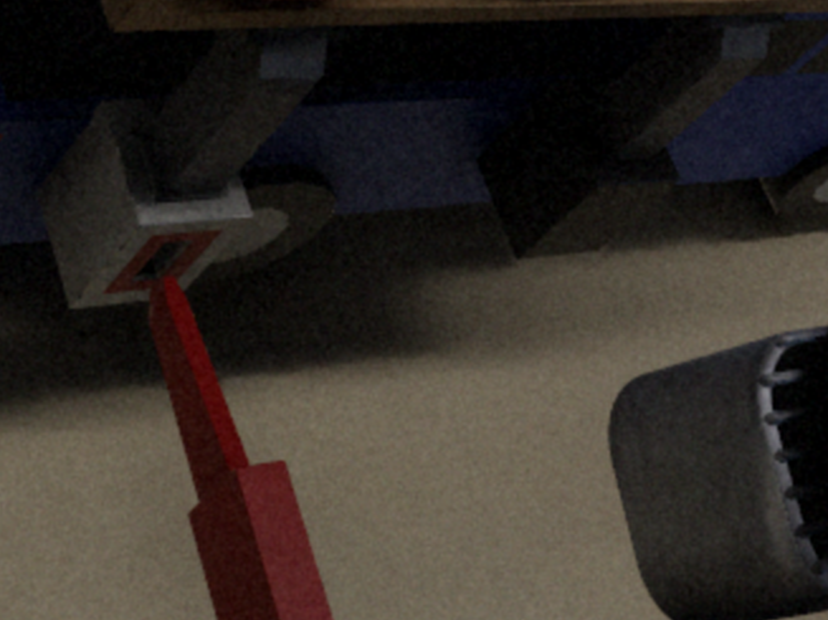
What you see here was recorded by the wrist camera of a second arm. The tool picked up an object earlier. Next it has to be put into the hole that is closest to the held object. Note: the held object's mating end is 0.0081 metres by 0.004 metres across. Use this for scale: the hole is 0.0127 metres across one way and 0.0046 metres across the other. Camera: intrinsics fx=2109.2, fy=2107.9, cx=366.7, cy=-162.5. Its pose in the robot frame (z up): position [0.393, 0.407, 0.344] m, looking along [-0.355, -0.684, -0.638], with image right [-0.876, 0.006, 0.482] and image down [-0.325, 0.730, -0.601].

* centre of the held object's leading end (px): [161, 284]
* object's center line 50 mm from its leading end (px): [245, 580]
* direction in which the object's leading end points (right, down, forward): [-0.31, -0.80, 0.51]
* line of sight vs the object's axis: 69 degrees
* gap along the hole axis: 7.3 mm
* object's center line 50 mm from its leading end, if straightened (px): [247, 579]
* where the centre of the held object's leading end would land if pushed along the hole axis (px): [149, 244]
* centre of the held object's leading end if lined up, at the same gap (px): [173, 300]
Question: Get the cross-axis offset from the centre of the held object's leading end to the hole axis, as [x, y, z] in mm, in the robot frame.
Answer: [-5.4, -2.0, -6.8]
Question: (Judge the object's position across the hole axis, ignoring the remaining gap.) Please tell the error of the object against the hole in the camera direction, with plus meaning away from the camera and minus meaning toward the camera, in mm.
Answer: -8.8 mm
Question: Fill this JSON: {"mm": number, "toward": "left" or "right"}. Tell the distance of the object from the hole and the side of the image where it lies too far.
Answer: {"mm": 1.3, "toward": "left"}
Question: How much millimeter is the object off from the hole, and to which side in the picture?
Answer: 1.3 mm to the left
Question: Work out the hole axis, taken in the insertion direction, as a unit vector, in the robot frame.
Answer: [0.35, -0.94, 0.00]
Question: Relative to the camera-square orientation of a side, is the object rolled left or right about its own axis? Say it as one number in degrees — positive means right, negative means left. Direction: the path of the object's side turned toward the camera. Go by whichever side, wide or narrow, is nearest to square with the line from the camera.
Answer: 30
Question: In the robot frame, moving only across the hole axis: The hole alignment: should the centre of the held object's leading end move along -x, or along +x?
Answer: -x
